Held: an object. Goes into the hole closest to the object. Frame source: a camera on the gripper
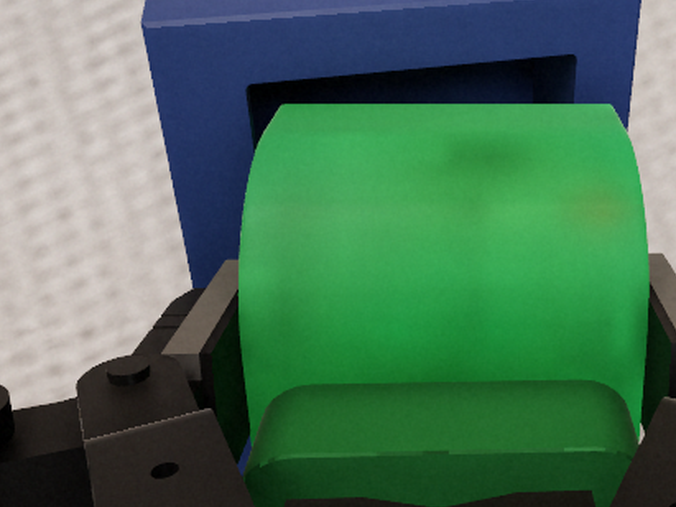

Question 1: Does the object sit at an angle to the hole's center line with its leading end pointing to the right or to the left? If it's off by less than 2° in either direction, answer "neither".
right

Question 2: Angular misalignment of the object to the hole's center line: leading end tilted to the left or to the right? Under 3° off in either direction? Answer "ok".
right

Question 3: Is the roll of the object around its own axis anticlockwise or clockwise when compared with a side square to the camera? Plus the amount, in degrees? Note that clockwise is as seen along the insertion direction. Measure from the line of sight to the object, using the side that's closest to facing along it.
anticlockwise, 1°

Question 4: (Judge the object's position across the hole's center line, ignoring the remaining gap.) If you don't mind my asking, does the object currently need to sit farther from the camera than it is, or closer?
closer

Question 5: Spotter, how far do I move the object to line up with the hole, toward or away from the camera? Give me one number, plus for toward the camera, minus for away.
+3.2 mm

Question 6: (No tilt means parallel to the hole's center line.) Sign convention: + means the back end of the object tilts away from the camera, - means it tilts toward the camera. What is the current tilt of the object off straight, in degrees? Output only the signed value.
-12

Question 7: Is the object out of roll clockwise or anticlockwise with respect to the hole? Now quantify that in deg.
clockwise, 1°
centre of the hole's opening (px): (423, 209)
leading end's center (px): (449, 254)
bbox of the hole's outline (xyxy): [244, 53, 577, 353]
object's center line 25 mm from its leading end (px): (448, 321)
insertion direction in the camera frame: [-0.28, -0.48, 0.83]
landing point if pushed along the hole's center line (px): (435, 218)
